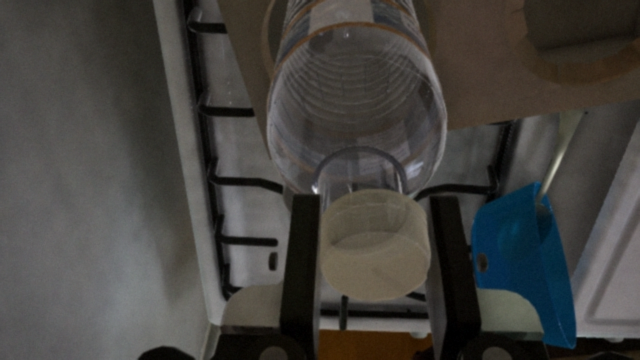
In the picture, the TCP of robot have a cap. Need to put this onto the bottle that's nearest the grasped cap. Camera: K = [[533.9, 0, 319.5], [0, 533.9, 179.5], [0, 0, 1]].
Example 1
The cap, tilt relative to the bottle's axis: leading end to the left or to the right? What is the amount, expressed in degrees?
Right, 1°
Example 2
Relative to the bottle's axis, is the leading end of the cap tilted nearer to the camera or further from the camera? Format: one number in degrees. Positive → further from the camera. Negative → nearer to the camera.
-5
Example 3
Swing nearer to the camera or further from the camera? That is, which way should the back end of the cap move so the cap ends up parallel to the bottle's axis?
Nearer
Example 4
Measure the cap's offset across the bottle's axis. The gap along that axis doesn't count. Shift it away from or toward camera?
Away
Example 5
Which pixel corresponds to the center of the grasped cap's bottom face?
[373, 228]
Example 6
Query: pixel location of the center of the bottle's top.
[360, 210]
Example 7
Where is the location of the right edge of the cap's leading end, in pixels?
[428, 226]
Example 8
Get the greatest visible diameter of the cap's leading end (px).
109 px
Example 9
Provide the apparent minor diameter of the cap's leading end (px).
75 px
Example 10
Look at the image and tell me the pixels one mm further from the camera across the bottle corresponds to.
2.8
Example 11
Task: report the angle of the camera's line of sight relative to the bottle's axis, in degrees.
39°
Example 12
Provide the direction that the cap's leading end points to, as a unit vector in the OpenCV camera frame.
[0.03, -0.66, 0.75]
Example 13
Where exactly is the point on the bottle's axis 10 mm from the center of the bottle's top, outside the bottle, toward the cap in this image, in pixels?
[361, 234]
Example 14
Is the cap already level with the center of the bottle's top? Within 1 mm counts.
No
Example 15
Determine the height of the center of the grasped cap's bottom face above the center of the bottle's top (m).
0.0134 m
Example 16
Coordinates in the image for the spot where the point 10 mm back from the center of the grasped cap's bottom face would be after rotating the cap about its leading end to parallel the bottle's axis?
[375, 256]
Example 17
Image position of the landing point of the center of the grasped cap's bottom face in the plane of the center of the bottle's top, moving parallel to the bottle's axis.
[370, 196]
